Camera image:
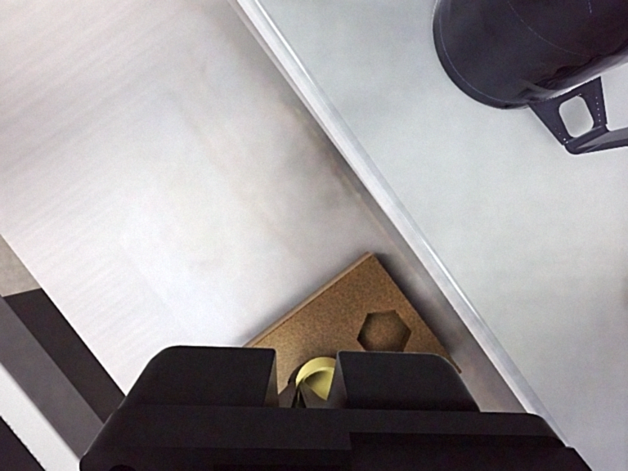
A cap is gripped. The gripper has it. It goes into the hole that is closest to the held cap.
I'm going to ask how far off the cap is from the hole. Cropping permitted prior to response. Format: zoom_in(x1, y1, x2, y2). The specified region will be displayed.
zoom_in(260, 280, 410, 430)
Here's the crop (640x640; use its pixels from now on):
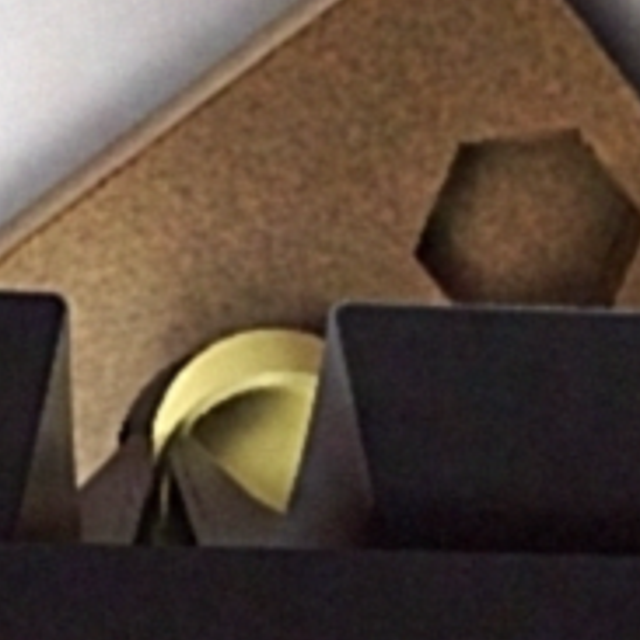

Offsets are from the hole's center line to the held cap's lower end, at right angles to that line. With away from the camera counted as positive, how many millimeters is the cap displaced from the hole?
-6.9 mm

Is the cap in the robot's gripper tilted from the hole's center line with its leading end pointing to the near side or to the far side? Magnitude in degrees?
2 degrees to the far side

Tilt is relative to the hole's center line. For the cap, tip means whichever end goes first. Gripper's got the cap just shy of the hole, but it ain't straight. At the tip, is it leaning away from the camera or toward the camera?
Away

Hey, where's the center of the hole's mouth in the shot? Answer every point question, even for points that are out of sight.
(237,461)

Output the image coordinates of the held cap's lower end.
(272,446)

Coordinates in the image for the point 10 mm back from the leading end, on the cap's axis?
(278,489)

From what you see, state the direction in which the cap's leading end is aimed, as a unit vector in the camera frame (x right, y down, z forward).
[-0.03, 0.01, 1.00]

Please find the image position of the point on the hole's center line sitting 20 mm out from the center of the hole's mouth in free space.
(243,556)

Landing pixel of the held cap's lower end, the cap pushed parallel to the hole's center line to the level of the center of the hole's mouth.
(268,408)

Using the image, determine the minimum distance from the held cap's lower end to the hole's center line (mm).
8.4
